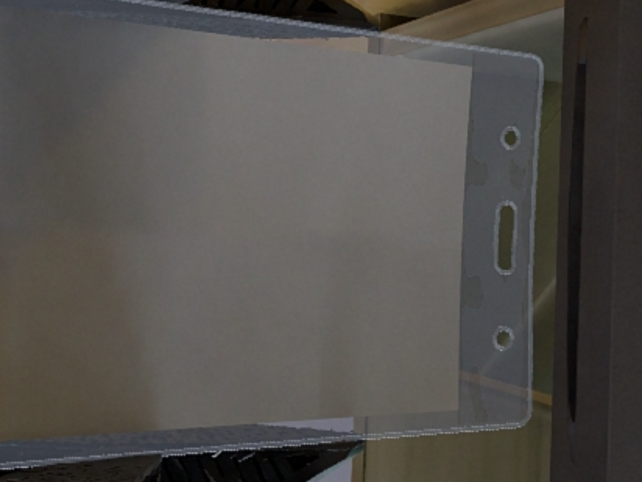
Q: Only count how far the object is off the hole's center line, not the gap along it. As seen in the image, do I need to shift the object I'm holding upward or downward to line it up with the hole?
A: upward

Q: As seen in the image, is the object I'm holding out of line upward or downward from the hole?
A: downward

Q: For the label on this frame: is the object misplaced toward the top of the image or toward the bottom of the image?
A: Bottom

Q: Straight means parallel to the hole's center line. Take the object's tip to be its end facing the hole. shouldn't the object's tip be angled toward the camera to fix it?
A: yes

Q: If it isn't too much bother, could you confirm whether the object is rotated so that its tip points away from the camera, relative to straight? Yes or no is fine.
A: Yes

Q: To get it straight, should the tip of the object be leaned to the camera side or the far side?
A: Lean it 5° to the camera side.
